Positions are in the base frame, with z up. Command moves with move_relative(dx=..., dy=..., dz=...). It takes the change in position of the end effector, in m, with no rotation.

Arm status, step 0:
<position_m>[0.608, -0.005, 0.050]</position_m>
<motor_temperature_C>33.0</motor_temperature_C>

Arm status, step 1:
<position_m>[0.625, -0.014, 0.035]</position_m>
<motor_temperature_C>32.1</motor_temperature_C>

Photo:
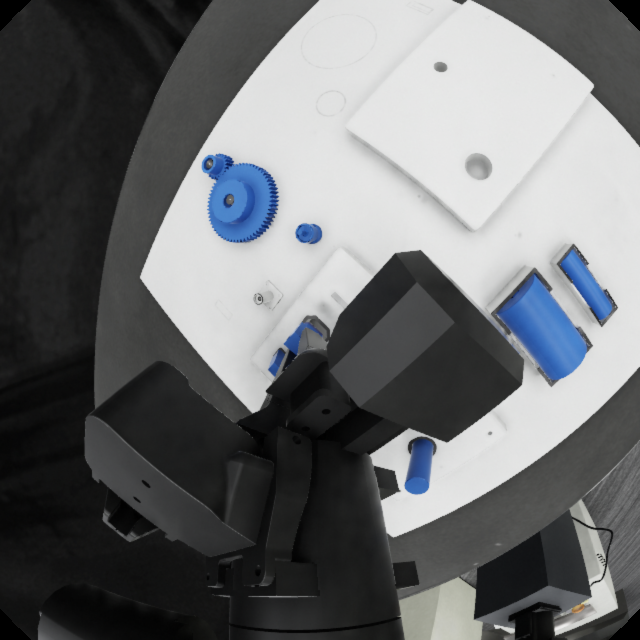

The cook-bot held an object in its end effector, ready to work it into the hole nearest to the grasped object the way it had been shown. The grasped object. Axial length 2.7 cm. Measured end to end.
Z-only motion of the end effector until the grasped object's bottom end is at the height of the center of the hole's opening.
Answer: move_relative(dx=0.000, dy=0.000, dz=-0.003)
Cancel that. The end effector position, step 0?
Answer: [0.608, -0.005, 0.050]
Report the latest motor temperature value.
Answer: 32.1 C
